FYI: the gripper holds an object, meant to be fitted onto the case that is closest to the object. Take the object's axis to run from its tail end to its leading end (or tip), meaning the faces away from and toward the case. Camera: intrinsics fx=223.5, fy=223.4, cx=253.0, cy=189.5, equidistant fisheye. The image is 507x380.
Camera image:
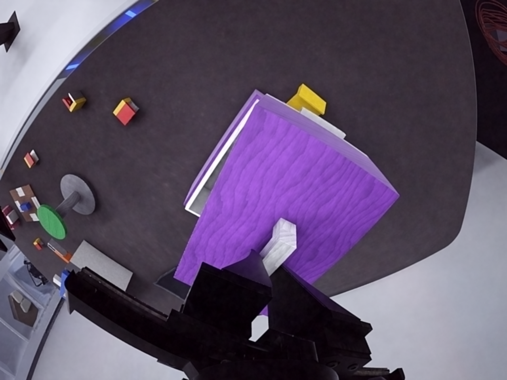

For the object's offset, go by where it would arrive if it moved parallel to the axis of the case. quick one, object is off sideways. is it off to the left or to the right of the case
to the right
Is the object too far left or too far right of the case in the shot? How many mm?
Right, 22.1 mm
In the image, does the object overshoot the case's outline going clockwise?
No.
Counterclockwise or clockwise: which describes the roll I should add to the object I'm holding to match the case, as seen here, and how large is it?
Clockwise, 8°.
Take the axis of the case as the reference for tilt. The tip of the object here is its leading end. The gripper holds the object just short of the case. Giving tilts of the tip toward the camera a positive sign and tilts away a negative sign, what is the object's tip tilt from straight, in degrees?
-3°
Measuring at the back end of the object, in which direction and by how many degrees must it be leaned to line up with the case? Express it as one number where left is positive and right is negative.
-8°
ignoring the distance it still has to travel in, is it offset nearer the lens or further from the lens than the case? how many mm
nearer the lens, 5.7 mm
